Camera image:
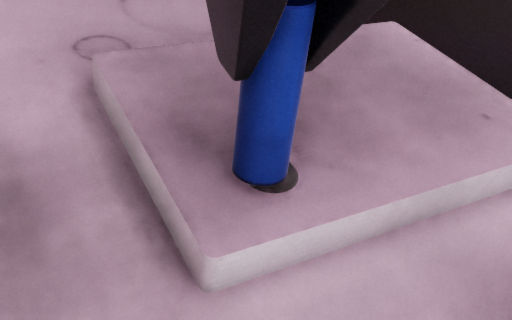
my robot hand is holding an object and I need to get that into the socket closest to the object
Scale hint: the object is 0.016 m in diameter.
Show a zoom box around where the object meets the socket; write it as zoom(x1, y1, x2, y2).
zoom(80, 0, 380, 300)
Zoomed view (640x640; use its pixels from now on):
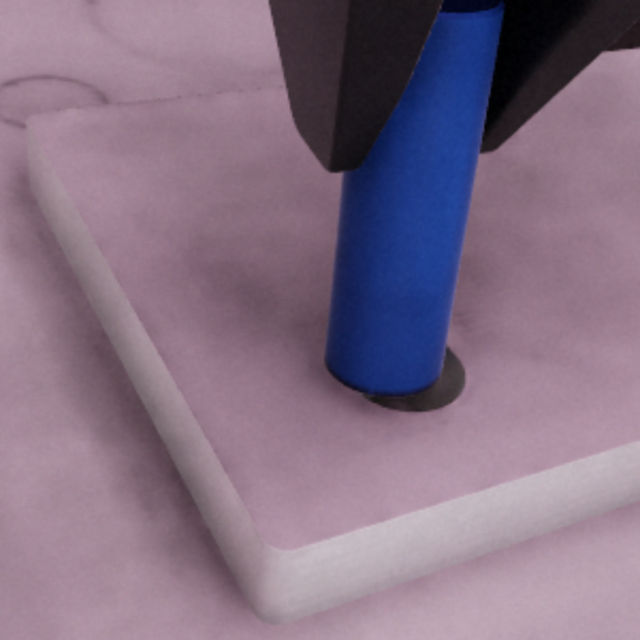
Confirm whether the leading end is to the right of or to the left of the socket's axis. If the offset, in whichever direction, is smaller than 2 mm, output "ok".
left
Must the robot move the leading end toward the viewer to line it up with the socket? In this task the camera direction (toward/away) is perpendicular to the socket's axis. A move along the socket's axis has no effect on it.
no
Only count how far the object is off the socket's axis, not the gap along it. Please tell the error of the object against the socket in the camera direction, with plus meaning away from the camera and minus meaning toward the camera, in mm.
-3 mm
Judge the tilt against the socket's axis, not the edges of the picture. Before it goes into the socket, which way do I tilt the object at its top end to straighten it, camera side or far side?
Camera side
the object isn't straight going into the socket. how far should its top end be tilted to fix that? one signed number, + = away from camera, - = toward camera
-5°
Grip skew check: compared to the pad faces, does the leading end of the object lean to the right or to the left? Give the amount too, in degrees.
0°
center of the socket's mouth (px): [403, 368]
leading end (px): [382, 364]
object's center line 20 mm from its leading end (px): [400, 233]
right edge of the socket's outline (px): [465, 381]
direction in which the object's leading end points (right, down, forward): [-0.11, 0.83, 0.55]
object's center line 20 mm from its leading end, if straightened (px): [406, 242]
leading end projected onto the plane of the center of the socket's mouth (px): [380, 377]
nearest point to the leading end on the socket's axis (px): [406, 356]
